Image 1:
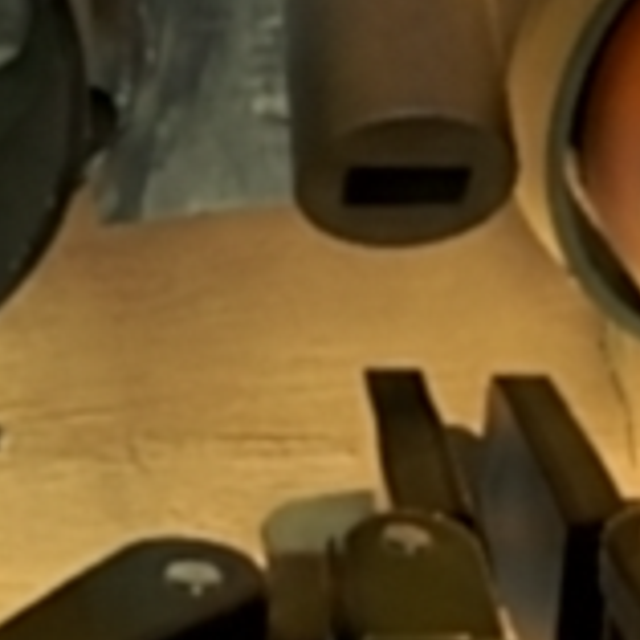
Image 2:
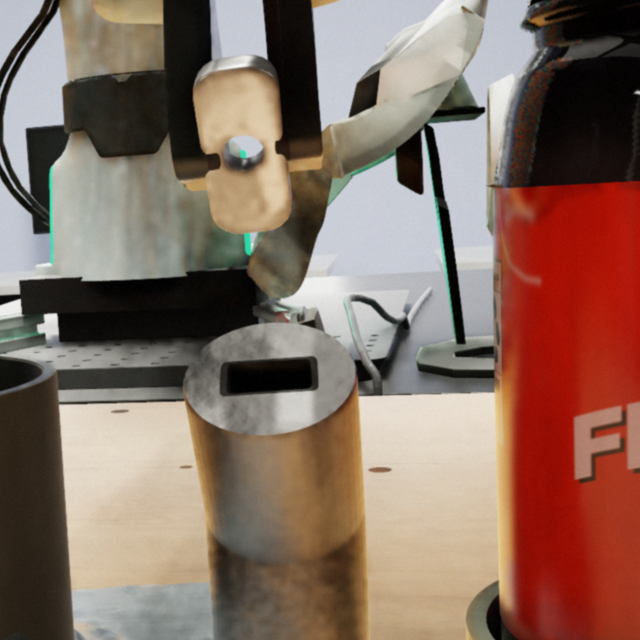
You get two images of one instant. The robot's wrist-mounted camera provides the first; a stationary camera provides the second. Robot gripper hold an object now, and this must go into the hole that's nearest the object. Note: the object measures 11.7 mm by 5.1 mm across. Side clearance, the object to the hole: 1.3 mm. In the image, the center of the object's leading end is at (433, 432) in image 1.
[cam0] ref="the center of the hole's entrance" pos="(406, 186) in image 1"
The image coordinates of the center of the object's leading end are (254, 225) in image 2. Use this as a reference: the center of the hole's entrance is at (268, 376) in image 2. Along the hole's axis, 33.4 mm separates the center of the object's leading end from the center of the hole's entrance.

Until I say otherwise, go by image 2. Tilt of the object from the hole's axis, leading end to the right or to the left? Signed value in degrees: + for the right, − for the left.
1

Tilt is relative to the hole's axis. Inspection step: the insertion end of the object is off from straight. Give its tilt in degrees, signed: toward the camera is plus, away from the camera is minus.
6°

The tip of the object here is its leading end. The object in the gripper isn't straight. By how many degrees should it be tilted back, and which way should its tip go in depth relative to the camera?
6°, tip away from the camera

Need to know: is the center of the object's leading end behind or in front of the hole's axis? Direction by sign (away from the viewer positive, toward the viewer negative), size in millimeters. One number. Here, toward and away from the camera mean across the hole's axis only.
-4.4
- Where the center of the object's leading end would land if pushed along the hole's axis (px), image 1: (408, 206)

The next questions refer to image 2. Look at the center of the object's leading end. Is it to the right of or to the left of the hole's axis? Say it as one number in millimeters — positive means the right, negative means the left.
0.6

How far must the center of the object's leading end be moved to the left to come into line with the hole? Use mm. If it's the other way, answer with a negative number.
0.6
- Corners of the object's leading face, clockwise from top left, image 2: (222, 221), (288, 214), (288, 230), (220, 237)
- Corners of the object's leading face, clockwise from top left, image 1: (395, 419), (478, 421), (470, 445), (389, 443)
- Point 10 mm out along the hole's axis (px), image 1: (413, 250)
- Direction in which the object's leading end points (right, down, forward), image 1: [-0.01, -0.80, 0.60]
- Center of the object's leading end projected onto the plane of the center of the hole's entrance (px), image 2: (274, 393)
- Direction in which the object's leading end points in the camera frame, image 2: [0.19, 0.82, 0.54]
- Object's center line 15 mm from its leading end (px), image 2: (241, 132)
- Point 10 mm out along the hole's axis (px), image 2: (263, 330)
